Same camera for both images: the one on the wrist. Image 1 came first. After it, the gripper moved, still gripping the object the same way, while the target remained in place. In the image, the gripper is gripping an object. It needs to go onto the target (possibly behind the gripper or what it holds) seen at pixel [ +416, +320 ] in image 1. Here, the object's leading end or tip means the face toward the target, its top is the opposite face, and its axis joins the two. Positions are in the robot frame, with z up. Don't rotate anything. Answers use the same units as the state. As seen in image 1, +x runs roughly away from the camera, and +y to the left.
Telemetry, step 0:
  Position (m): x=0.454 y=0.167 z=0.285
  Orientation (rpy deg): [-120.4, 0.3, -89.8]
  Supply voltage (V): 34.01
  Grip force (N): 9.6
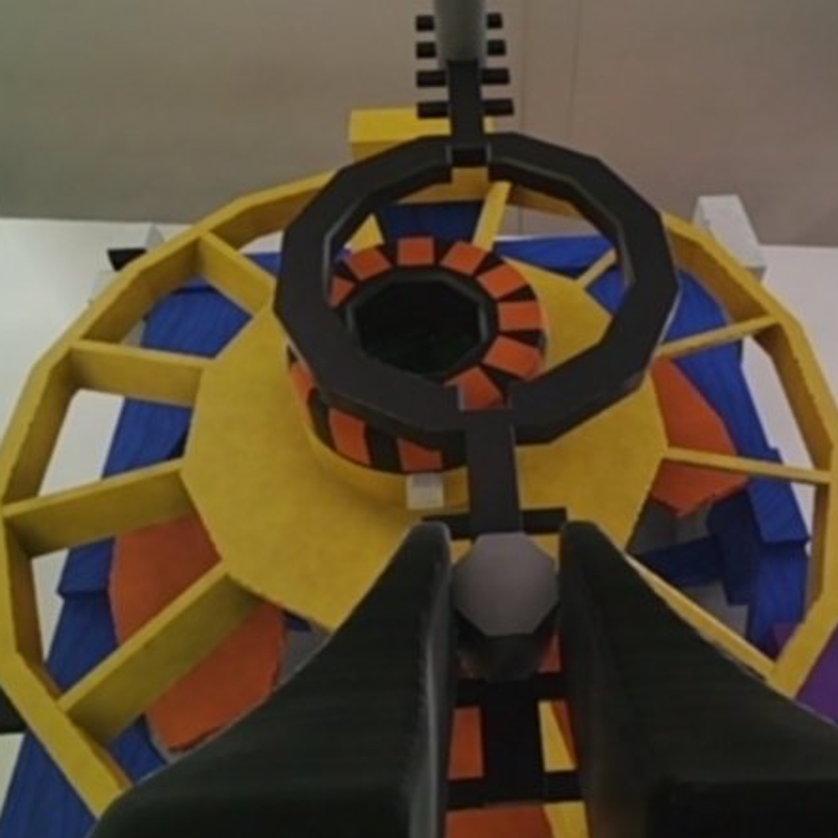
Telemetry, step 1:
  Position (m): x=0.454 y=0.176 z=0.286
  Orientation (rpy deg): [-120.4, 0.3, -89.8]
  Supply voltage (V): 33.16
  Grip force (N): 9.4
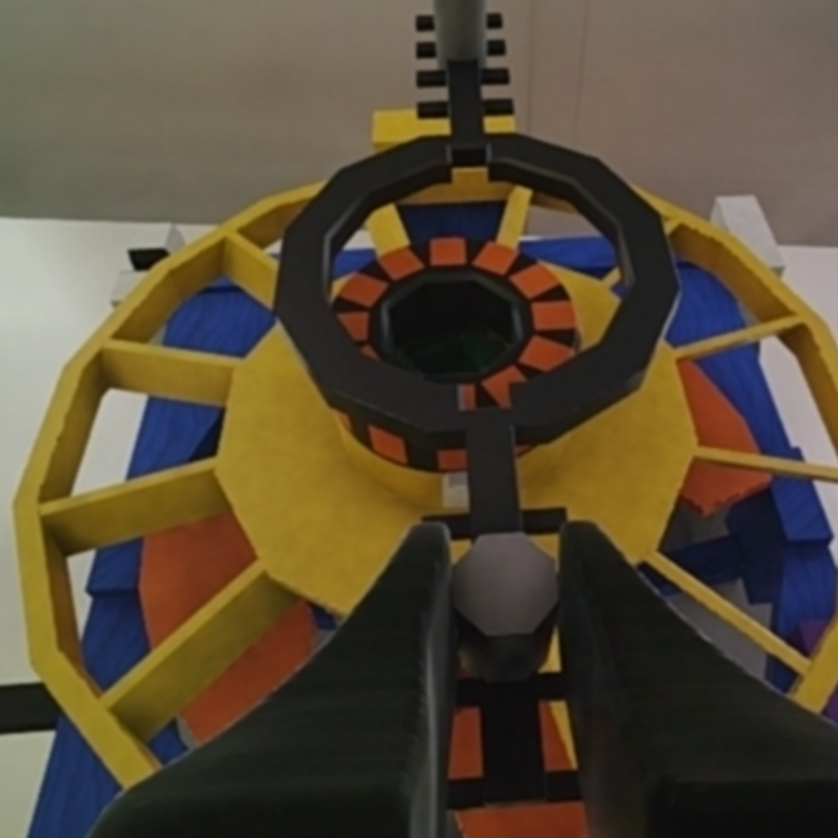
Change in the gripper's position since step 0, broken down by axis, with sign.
x=0.000 y=0.009 z=0.001

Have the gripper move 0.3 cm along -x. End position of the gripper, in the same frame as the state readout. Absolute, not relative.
x=0.451 y=0.176 z=0.286
